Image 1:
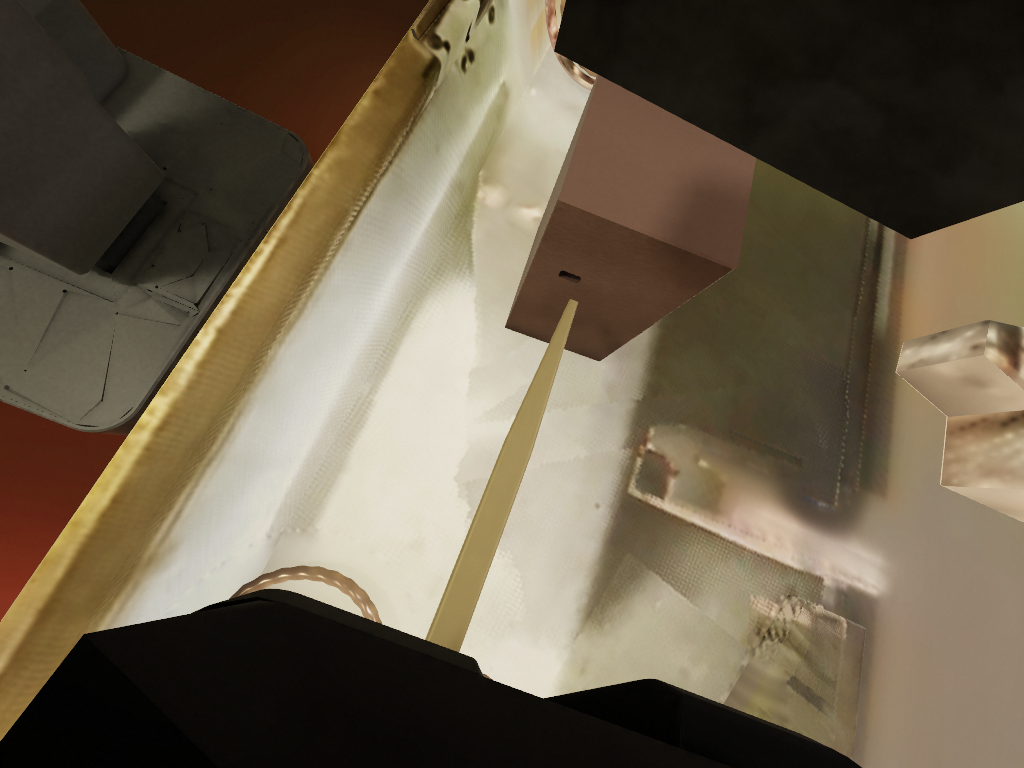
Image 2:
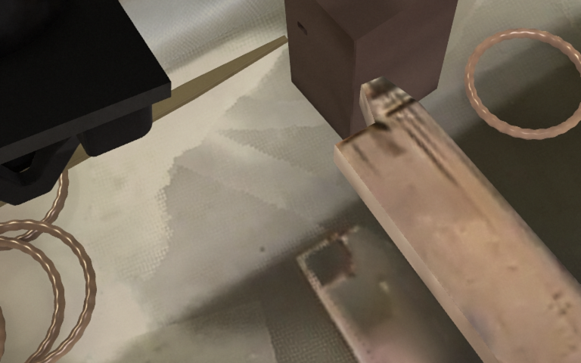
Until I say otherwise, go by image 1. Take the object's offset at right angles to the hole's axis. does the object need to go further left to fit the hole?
yes
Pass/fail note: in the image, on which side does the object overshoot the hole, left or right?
Right
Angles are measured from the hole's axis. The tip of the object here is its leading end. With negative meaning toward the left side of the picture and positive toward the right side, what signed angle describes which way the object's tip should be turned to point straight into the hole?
-4.2°
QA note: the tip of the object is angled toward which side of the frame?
Right
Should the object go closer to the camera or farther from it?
Farther
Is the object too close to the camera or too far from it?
Too close
